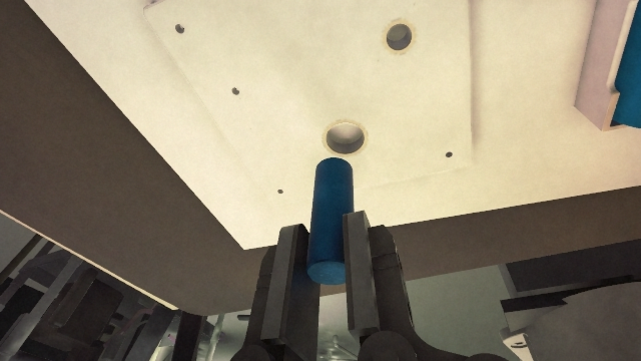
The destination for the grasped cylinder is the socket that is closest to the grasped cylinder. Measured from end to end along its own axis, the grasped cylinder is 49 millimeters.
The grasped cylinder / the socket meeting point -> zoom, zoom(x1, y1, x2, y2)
zoom(230, 90, 470, 330)
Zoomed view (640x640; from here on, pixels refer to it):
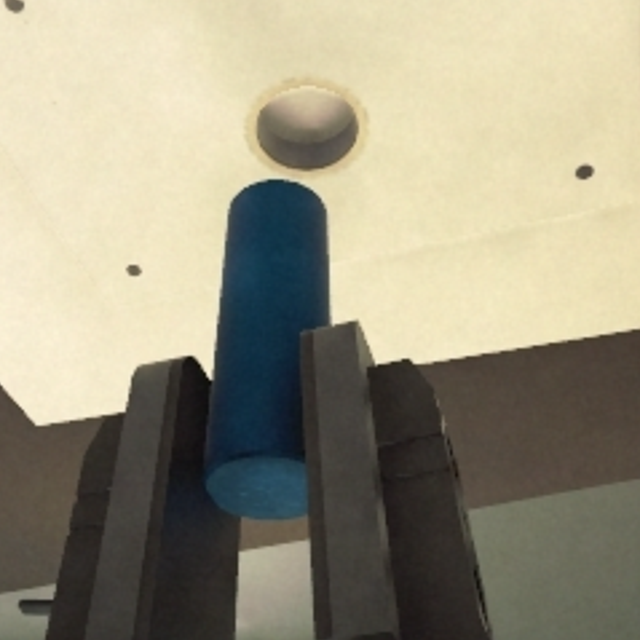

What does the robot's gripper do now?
Shift the grasped cylinder 4.4 mm right and 2.3 mm closer to the camera. Then push it straight in.

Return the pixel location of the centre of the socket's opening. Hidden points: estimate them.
(306, 130)

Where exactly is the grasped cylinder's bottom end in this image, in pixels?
(277, 214)

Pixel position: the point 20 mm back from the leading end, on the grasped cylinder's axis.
(275, 306)

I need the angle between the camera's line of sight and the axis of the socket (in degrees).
35

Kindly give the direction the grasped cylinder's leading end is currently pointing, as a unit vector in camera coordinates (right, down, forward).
[0.05, -0.68, 0.73]

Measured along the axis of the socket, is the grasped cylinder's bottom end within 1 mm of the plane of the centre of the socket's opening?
no
